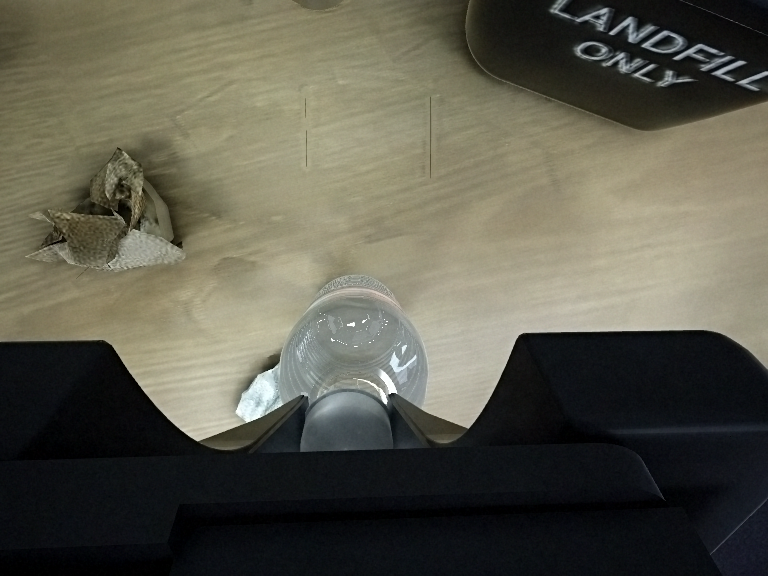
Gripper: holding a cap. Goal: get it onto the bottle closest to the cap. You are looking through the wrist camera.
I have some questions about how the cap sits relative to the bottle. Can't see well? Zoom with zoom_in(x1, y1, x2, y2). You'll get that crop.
zoom_in(240, 330, 420, 510)
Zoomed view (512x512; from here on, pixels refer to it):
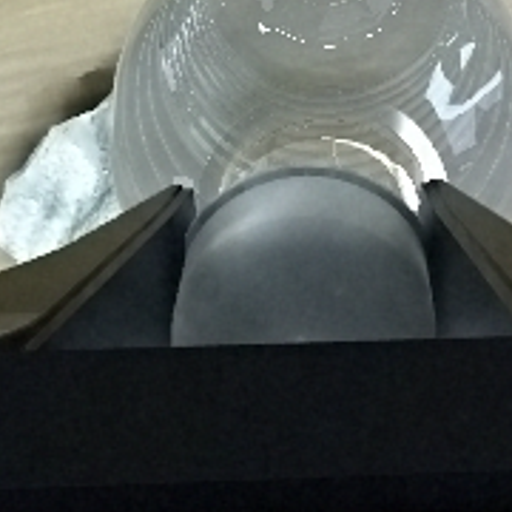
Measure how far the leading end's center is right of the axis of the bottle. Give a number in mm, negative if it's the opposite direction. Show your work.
Leading end at (306, 288), bottle at (323, 249)
Gap along the axis ≈ 4.7 mm
Pushed straight on, it lands at (307, 270)
Its miss has a component of 15.5 px left
Scale that way ≈ 9.01 px/mm
Offset = 15.5 / 9.01 = 1.7 mm
Answer: -1.7
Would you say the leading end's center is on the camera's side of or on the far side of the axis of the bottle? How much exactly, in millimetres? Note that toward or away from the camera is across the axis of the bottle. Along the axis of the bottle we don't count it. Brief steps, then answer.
Leading end at (306, 288), bottle at (323, 249)
Gap along the axis ≈ 4.7 mm
Pushed straight on, it lands at (307, 270)
Its miss has a component of 21.4 px away from the camera
Scale that way ≈ 8.66 px/mm
Offset = 21.4 / 8.66 = 2.5 mm
Answer: 2.5 mm to the far side
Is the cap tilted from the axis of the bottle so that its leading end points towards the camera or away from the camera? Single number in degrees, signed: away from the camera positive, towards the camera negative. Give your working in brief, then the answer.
If it were straight, the cap would be seen about 24° from end-on
It's seen about 27° from end-on
Its rear end leans 27 - 24 = 3° away from the camera, so its leading end points towards the camera
Answer: -3
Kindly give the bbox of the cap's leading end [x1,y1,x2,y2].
[172, 161, 439, 411]
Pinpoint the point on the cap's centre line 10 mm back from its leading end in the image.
(304, 335)
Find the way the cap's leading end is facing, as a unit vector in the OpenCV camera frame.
[-0.06, -0.16, 0.99]
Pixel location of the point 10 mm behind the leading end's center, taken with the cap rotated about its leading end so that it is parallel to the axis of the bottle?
(304, 330)
